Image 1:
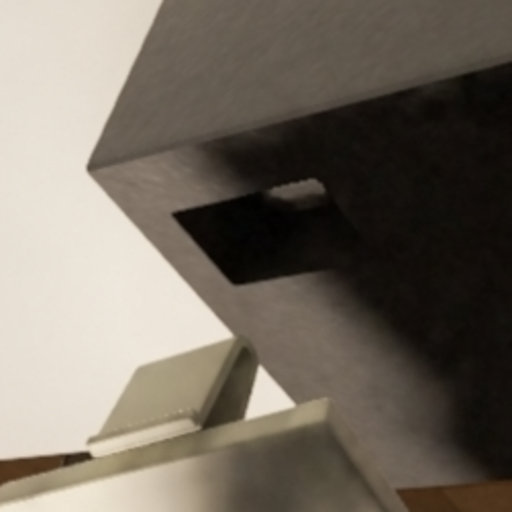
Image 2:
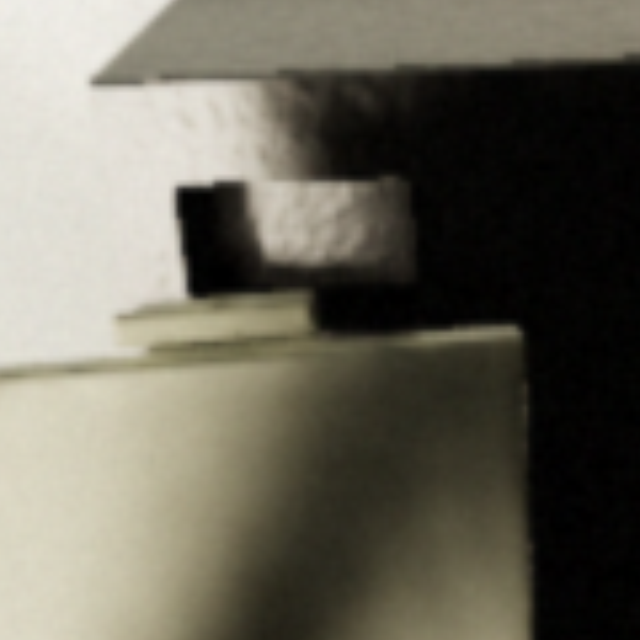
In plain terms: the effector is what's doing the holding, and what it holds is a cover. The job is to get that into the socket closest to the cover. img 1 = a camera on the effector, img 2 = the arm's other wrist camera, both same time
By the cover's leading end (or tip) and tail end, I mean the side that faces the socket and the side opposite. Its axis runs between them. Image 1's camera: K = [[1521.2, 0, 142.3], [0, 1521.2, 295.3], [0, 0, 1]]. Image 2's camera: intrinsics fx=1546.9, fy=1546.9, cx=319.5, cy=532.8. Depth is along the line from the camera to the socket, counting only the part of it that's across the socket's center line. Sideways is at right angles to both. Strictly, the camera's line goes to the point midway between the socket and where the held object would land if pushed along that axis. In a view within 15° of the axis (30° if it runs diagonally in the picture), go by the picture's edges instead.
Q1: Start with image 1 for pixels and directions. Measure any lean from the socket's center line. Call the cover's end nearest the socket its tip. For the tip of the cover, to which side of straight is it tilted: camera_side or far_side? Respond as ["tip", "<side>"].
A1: ["tip", "far_side"]

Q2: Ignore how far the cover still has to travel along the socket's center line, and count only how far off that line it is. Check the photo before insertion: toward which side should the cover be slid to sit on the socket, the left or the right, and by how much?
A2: The right, 2.0 mm

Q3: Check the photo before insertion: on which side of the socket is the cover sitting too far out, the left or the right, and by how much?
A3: The left, 2.0 mm

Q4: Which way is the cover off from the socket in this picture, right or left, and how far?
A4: Left, 2.0 mm
